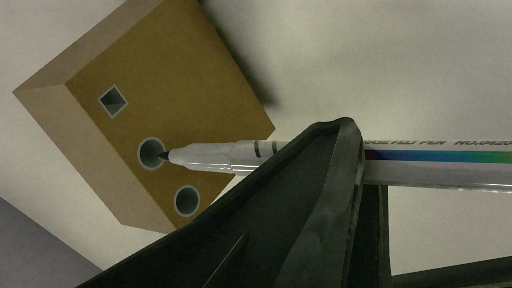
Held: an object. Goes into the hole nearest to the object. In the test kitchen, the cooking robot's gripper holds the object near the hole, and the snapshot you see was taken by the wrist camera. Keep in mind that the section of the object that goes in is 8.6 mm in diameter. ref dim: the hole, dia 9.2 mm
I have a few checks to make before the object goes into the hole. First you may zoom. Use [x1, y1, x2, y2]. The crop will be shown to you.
[110, 100, 230, 220]
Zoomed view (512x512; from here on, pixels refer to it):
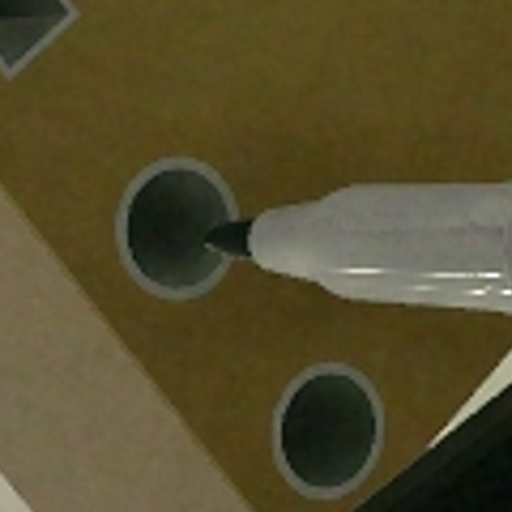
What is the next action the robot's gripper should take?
Swing the object's rear end 6° closer to the camera, pivoting on its leading end. Move the object 0.1 cm up in the image. Then guide it straight in.
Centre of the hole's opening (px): (178, 228)
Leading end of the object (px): (211, 237)
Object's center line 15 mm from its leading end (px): (343, 241)
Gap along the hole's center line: 0.4 cm
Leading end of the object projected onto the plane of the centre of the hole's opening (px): (181, 236)
